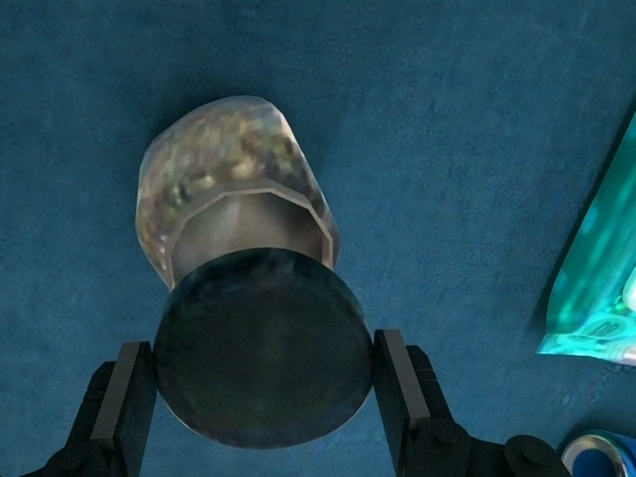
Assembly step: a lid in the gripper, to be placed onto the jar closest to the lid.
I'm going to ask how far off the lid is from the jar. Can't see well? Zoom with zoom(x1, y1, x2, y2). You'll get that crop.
zoom(70, 107, 440, 477)
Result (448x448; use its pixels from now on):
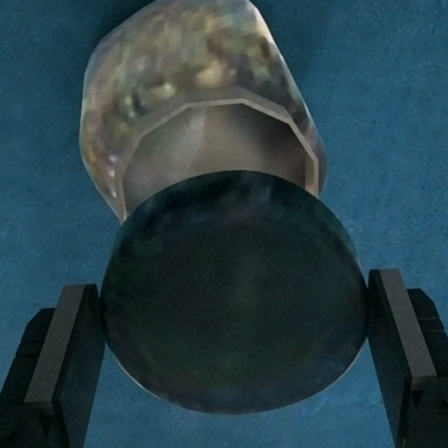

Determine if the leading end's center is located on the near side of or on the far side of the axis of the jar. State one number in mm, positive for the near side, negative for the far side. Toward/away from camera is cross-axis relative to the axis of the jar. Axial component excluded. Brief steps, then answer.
Leading end at [238, 283], jar at [220, 195]
Gap along the axis ≈ 32.4 mm
Pushed straight on, it lands at [222, 221]
Its miss has a component of 25.3 px to the far side
Scale that way ≈ 2.89 px/mm
Offset = 25.3 / 2.89 = 8.8 mm
So: -8.8

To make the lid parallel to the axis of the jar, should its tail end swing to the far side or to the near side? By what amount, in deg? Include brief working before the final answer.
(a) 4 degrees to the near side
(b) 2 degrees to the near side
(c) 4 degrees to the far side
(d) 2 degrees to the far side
If it were straight, the lid would be seen about 37° from end-on
It's seen about 39° from end-on
Its tail end leans 39 - 37 = 2° to the far side, so its leading end points to the near side
So: b

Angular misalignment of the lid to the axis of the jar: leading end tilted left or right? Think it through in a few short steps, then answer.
Leading end at [238, 283]
10 mm back along its center line: [239, 309]
If it were straight, that would be at [244, 307]
The difference has a component of 5.7 px left
At about 4.12 px/mm, that's 5.7 / 4.12 = 1.4 mm
Its tail end leans asin(1.4 / 10) = 8° that way, so its leading end points right
So: Right
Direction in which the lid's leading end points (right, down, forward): [-0.10, -0.48, 0.87]
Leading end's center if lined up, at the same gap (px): [236, 254]
